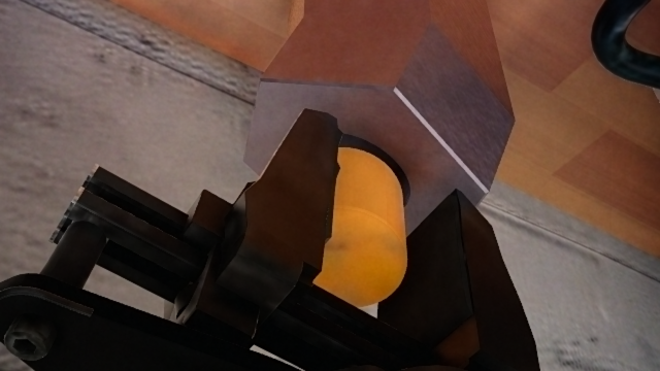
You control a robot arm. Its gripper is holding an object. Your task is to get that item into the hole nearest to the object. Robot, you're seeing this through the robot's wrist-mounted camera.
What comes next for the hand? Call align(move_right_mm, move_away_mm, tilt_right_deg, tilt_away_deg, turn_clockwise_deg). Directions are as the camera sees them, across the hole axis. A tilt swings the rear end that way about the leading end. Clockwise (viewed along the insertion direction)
align(0.1, -0.4, -14, 24, 0)
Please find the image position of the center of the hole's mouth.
(354, 176)
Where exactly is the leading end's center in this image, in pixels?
(343, 195)
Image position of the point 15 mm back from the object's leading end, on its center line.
(341, 234)
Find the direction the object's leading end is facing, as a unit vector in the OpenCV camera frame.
[0.04, -0.55, 0.84]
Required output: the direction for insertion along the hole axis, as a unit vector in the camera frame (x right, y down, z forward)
[0.40, -0.72, 0.57]
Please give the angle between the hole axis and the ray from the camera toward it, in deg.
54
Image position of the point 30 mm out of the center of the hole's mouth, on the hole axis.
(301, 276)
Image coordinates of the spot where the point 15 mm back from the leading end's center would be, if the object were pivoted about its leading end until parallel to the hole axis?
(317, 245)
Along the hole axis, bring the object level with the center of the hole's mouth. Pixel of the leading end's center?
(353, 176)
